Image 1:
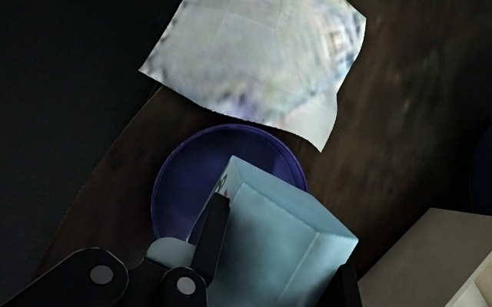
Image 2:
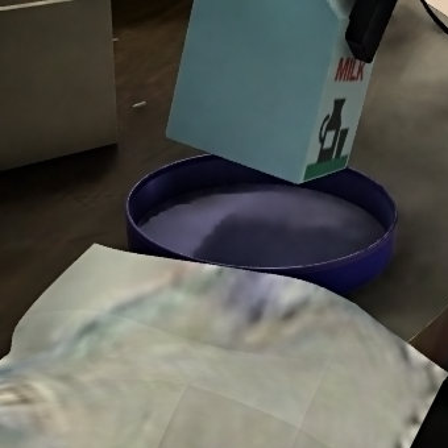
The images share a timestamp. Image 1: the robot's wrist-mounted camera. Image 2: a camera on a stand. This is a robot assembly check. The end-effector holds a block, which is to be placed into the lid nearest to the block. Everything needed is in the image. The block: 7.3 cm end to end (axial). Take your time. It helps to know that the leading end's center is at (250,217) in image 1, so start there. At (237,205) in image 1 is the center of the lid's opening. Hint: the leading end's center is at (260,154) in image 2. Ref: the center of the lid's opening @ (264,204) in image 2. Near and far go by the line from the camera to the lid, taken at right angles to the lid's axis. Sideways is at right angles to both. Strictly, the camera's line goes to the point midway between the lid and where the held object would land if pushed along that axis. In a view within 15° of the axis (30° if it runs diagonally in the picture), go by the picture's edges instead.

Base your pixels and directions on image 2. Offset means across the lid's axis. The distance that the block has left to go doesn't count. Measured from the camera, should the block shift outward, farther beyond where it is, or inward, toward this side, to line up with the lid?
Inward
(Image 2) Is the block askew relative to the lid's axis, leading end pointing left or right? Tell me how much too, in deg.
Left, 14°
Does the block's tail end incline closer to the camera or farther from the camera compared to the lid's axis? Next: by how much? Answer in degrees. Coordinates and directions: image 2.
Farther, 12°
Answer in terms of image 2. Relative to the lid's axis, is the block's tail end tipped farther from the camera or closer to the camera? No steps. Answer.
Farther
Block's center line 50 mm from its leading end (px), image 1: (262,262)
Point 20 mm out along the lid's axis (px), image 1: (248,210)
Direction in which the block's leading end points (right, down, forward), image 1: [-0.08, -0.15, 0.99]
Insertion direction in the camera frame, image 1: [-0.33, 0.03, 0.94]
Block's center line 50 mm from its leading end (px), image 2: (298,13)
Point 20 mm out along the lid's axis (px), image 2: (265,151)
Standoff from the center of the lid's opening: 17 mm
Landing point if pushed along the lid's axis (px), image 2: (259,198)
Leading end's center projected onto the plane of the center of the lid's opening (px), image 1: (239,212)
